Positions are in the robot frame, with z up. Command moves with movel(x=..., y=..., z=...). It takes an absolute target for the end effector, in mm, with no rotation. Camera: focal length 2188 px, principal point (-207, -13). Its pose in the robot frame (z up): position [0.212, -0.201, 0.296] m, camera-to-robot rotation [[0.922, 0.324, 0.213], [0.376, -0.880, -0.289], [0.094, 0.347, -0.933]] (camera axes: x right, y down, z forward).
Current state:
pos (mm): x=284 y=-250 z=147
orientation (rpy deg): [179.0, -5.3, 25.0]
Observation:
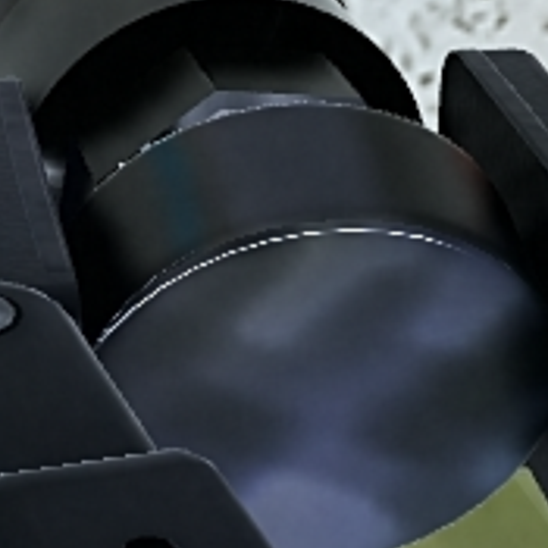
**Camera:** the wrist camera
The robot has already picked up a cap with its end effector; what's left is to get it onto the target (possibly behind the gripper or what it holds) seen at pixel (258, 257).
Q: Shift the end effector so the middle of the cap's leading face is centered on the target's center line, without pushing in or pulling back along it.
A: movel(x=284, y=-250, z=147)
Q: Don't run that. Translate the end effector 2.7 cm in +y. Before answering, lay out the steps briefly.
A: Now at x=284 y=-250 z=147
Move by x=0 y=27 z=0
x: 284 + 0 = 284
y: -250 + 27 = -223
z: 147 + 0 = 147
Answer: movel(x=284, y=-223, z=147)
